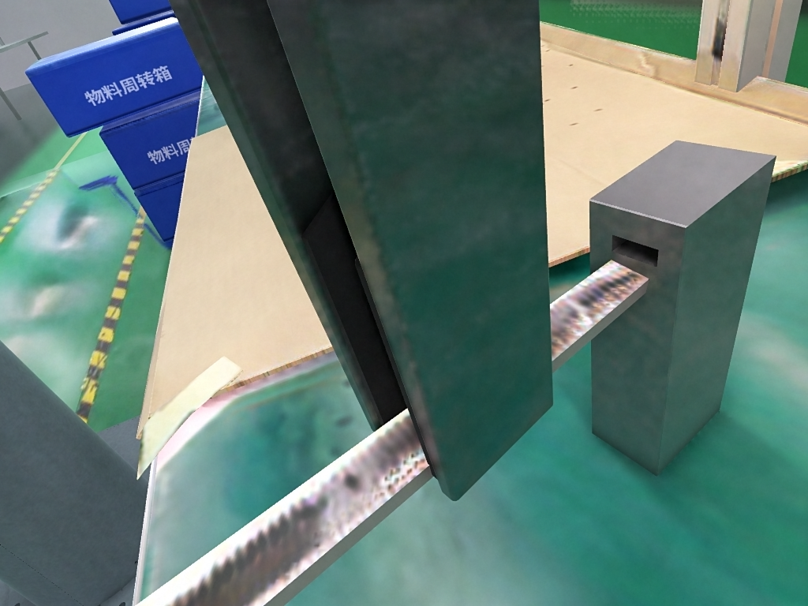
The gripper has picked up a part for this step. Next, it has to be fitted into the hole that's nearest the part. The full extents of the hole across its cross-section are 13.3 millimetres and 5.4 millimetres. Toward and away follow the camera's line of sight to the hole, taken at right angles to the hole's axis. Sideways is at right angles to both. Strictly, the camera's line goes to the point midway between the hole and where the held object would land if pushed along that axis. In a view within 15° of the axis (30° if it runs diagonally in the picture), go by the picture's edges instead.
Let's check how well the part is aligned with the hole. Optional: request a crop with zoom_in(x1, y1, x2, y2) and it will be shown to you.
zoom_in(520, 210, 670, 360)
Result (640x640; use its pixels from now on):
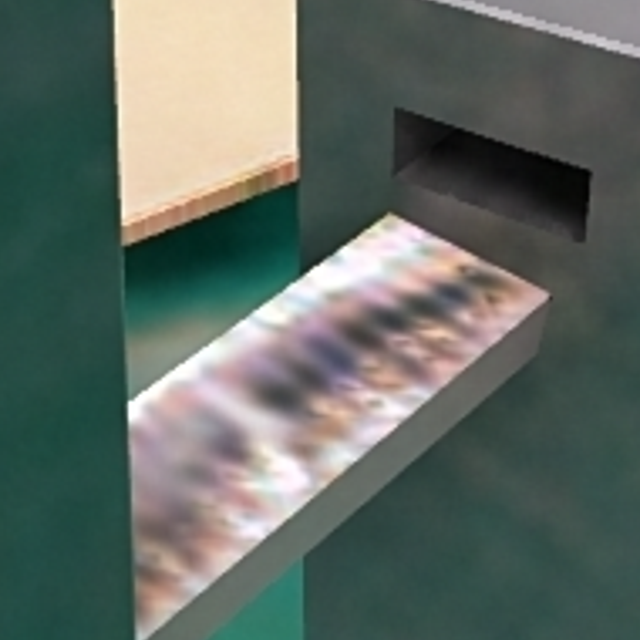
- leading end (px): [469, 276]
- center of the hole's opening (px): [487, 174]
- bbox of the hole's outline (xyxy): [392, 106, 591, 245]
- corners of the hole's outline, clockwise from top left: [393, 106], [591, 170], [585, 245], [392, 177]
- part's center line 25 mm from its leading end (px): [231, 460]
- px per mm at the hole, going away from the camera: 12.1
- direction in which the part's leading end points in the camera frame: [0.76, -0.46, 0.46]
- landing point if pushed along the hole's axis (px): [477, 269]
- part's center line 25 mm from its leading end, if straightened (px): [211, 482]

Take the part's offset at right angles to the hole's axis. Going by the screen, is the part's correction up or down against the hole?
The correction is up on the screen.

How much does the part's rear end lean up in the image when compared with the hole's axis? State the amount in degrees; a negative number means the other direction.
+1

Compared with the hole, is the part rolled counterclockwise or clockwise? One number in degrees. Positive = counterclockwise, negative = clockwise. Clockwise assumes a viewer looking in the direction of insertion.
-5

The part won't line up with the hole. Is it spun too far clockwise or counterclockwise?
It's spun 5° too far clockwise.

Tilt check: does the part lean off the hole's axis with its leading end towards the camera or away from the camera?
away

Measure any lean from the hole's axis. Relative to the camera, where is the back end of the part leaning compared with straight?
Toward the camera

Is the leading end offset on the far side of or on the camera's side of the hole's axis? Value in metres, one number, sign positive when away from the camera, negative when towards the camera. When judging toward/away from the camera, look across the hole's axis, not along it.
+0.0062
